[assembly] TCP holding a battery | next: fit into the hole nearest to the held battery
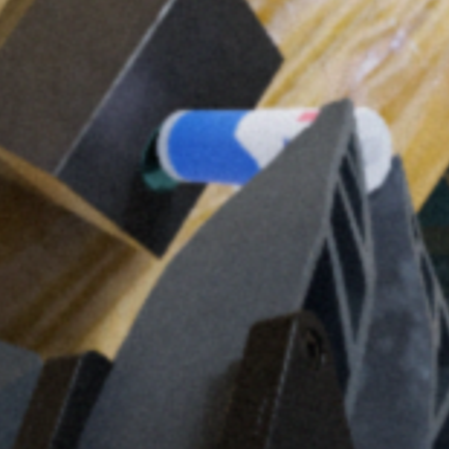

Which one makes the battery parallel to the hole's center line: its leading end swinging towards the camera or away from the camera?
Towards
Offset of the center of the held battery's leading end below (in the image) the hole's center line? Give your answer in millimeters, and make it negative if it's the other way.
-2.9
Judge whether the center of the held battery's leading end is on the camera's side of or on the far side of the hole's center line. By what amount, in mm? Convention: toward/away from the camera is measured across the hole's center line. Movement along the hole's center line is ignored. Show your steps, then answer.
Leading end at (182, 145), hole at (169, 155)
Gap along the axis ≈ 6.3 mm
Pushed straight in, it lands at (160, 135)
Its miss has a component of 16.3 px towards the camera
Scale that way ≈ 2.89 px/mm
Offset = 16.3 / 2.89 = 5.6 mm
=> Camera's side, 5.6 mm
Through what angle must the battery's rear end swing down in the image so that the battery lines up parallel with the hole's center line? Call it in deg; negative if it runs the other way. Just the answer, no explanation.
13
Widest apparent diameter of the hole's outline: 74 px
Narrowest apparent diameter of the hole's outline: 45 px
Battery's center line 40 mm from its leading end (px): (327, 150)
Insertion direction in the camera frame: [-0.73, -0.27, 0.63]
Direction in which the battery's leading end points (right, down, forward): [-0.62, 0.05, 0.78]
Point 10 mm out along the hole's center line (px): (204, 171)
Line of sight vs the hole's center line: 53°
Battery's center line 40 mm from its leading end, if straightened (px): (344, 216)
